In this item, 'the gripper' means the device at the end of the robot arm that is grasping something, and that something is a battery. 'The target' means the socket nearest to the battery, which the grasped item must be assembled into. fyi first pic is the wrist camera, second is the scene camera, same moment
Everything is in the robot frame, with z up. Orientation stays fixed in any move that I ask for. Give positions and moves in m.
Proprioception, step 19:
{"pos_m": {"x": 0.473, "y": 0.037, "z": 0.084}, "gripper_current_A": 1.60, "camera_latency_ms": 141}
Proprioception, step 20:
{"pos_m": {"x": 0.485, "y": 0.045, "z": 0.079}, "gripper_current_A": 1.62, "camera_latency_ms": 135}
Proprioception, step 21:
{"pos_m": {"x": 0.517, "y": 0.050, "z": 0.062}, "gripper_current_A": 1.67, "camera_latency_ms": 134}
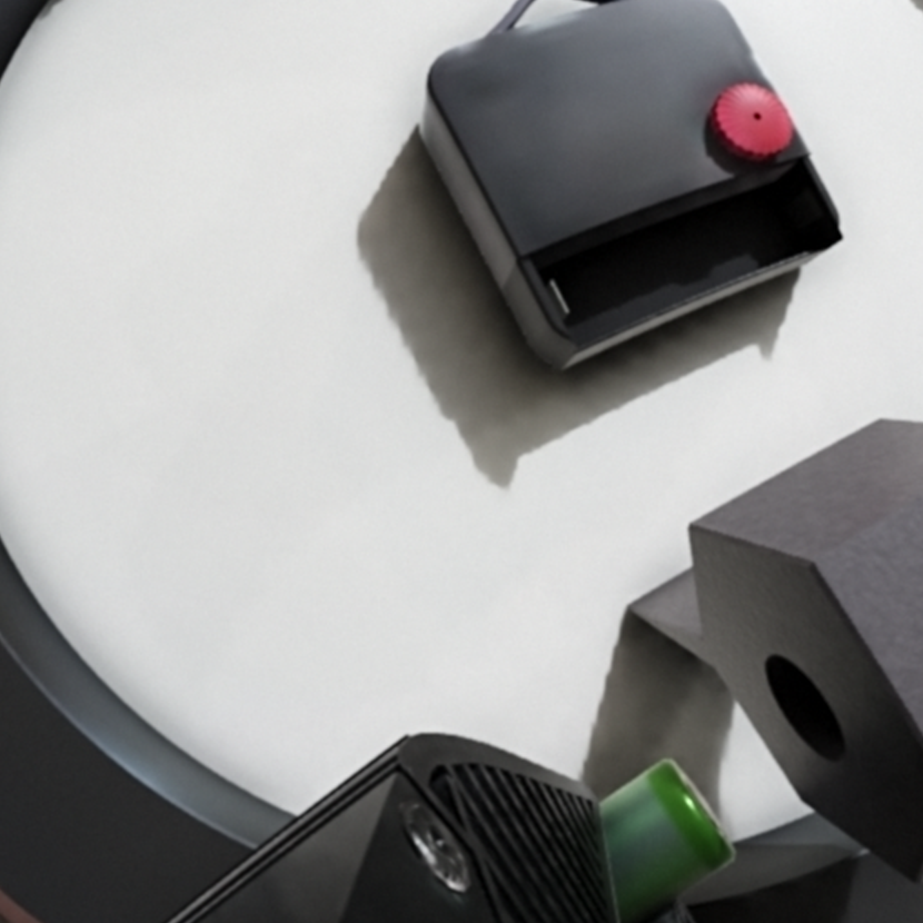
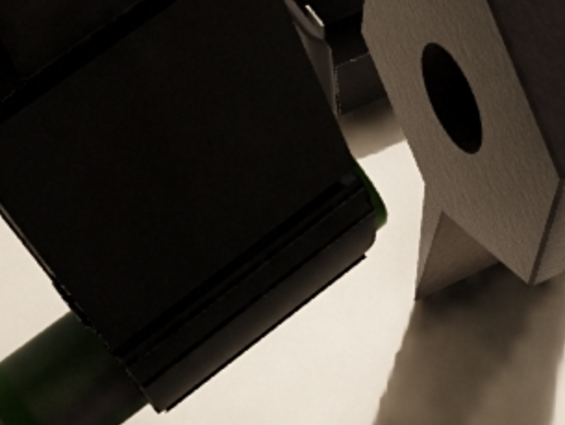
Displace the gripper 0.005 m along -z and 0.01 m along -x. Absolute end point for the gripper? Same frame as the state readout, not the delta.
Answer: {"x": 0.507, "y": 0.050, "z": 0.057}

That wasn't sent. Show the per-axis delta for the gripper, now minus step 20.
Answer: {"x": 0.032, "y": 0.005, "z": -0.017}
